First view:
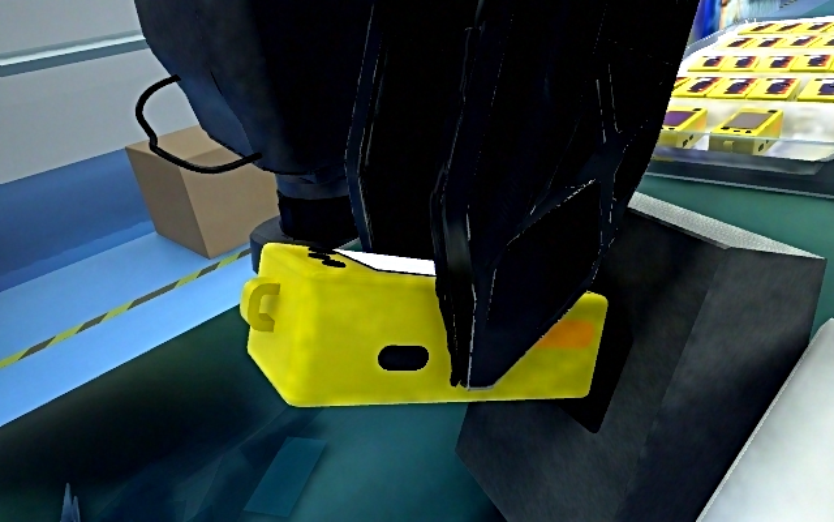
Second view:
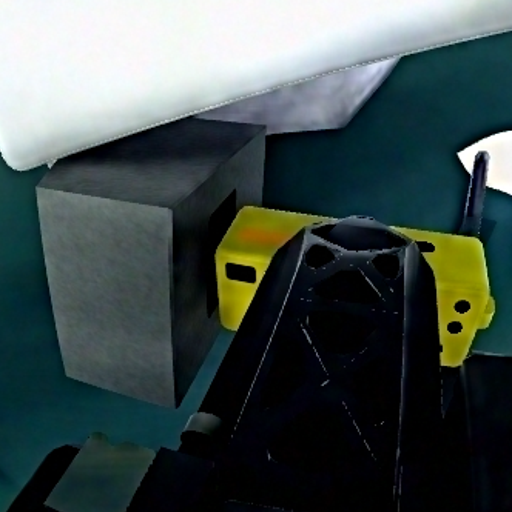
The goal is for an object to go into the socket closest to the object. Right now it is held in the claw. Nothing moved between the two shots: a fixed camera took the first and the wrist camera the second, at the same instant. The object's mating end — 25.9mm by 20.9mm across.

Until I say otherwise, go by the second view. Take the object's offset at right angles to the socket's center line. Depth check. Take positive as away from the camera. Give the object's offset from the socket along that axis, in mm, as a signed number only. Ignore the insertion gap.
-3.1
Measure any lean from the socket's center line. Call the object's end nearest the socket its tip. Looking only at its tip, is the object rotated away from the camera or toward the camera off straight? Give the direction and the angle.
Away from the camera, 2°
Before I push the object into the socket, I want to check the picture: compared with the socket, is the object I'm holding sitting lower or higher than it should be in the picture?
lower
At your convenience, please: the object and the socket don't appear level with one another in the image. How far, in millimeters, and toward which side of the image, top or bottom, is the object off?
Toward the bottom, 3.4 mm
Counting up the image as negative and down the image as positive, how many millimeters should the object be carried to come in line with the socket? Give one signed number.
-3.4 mm
